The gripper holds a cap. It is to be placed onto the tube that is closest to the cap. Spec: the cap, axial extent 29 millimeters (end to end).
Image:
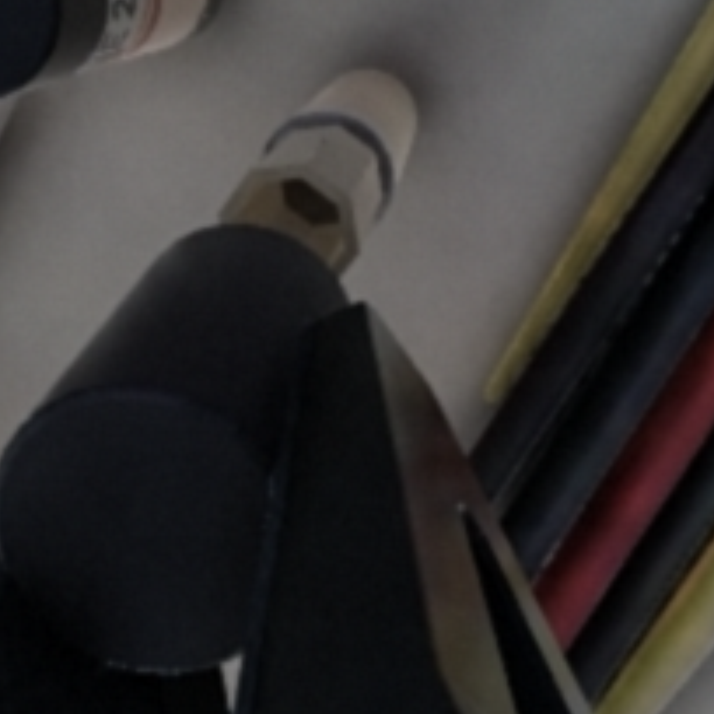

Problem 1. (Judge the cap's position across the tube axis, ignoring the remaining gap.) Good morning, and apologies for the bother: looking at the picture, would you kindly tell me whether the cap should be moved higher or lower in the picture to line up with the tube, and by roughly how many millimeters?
Higher, by 3.6 mm

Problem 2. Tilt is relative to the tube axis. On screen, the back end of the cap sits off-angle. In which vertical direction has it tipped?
Down

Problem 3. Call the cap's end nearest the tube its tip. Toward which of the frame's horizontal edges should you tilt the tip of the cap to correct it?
Toward the bottom edge

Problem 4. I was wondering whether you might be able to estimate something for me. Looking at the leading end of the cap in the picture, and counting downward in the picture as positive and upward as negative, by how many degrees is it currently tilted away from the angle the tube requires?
-5°
